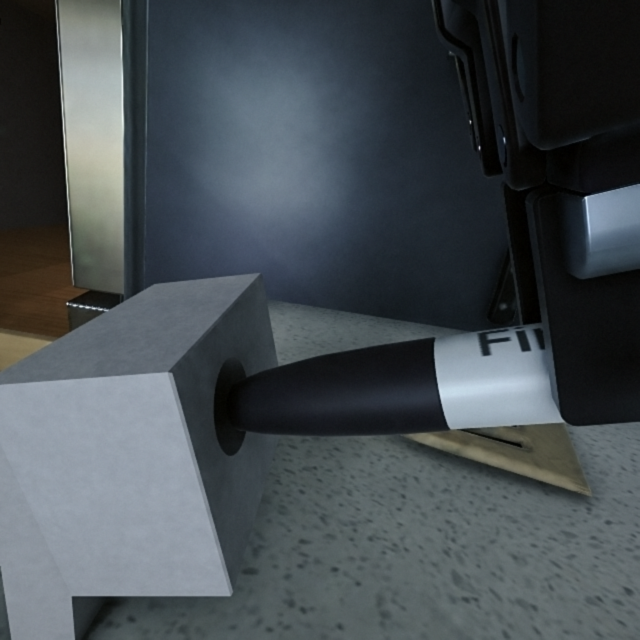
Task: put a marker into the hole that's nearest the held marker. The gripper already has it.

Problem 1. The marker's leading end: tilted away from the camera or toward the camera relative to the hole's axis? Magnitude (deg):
away, 14°

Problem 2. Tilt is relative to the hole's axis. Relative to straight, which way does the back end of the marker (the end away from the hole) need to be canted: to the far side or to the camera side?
Far side

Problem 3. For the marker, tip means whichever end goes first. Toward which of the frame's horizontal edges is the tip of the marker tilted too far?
Toward the bottom edge

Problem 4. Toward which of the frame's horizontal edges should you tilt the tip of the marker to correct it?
Toward the top edge

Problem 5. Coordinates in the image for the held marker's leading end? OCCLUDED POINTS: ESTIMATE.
[240, 405]

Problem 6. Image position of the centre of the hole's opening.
[233, 404]

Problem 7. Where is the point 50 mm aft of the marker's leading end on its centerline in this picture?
[436, 382]

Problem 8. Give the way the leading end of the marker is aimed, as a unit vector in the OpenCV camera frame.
[-0.92, 0.17, 0.35]

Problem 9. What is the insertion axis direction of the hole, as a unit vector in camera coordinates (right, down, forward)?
[-0.99, 0.09, 0.13]

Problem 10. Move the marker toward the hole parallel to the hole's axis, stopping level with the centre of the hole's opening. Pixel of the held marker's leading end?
[233, 405]
